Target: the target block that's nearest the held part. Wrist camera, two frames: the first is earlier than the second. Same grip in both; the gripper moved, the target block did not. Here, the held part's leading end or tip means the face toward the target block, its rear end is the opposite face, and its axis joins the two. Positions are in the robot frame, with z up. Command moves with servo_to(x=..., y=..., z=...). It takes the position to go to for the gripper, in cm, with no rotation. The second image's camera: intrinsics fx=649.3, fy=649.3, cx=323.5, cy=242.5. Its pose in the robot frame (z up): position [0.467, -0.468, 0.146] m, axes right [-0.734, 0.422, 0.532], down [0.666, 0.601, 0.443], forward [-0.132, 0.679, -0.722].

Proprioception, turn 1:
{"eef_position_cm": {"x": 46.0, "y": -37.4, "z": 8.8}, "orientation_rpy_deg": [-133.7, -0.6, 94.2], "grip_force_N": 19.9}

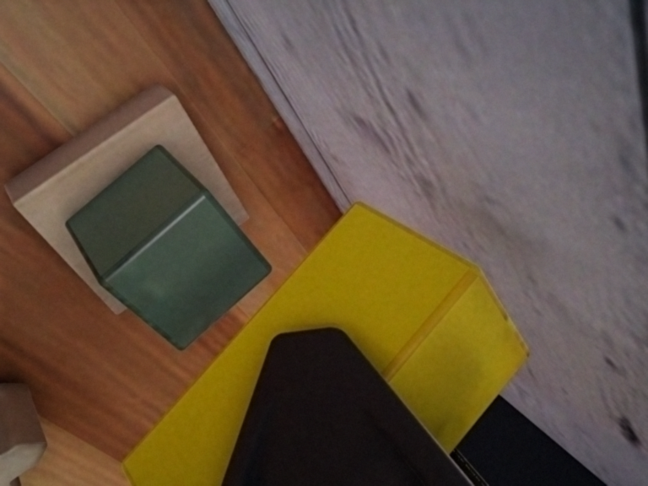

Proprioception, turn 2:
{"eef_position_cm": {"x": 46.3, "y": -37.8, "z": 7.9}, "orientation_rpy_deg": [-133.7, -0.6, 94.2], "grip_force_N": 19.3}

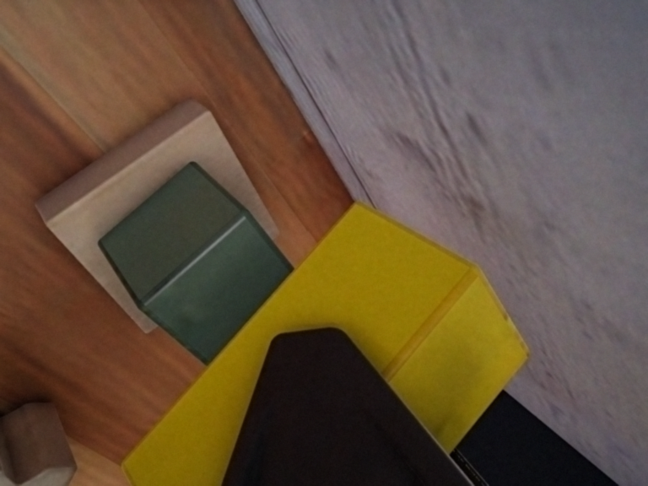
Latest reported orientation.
[-133.7, -0.6, 94.2]

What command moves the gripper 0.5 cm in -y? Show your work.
Now at {"x": 46.3, "y": -37.8, "z": 7.9}
Move by {"x": 0.0, "y": -0.5, "z": 0.0}
x: 46.3 + 0.0 = 46.3
y: -37.8 - 0.5 = -38.3
z: 7.9 + 0.0 = 7.9
Final answer: servo_to(x=46.3, y=-38.3, z=7.9)

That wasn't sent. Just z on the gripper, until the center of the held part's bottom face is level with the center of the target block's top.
servo_to(x=46.3, y=-37.8, z=5.6)

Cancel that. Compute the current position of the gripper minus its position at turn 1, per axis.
{"x": 0.3, "y": -0.4, "z": -0.9}
